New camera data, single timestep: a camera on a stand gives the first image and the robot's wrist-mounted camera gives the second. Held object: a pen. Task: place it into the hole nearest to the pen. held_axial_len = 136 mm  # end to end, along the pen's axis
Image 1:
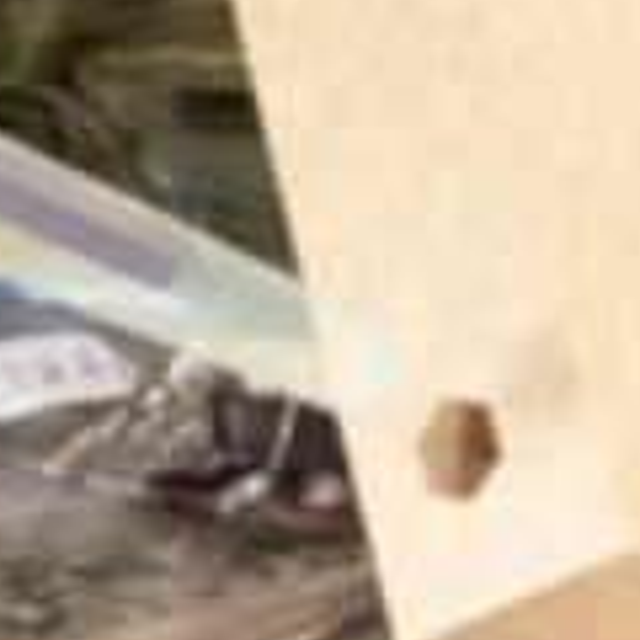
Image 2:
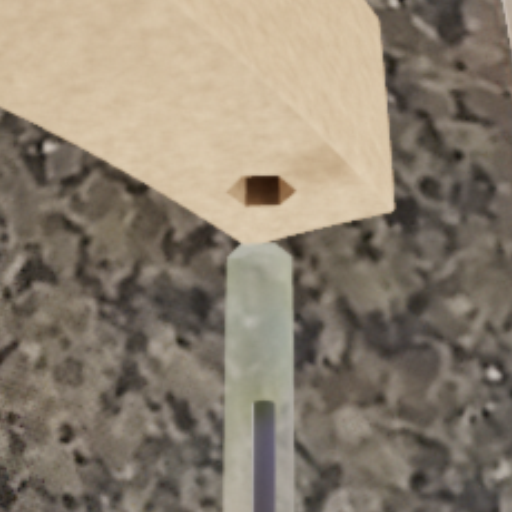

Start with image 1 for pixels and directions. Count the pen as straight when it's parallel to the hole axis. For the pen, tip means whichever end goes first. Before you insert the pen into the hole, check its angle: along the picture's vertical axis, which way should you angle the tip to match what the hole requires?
Up
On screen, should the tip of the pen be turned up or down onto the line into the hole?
up
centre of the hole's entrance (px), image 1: (457, 449)
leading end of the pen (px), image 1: (363, 371)
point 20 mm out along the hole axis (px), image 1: (284, 401)
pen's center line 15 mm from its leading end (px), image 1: (219, 307)
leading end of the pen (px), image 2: (259, 255)
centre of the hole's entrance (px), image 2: (261, 191)
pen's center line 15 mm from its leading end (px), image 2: (259, 361)
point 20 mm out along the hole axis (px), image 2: (261, 320)
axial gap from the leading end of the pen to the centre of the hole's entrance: 12.4 mm
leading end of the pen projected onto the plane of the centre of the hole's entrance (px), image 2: (259, 176)
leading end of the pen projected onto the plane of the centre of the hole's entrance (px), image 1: (464, 402)
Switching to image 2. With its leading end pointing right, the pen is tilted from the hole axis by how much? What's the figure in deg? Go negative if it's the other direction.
0
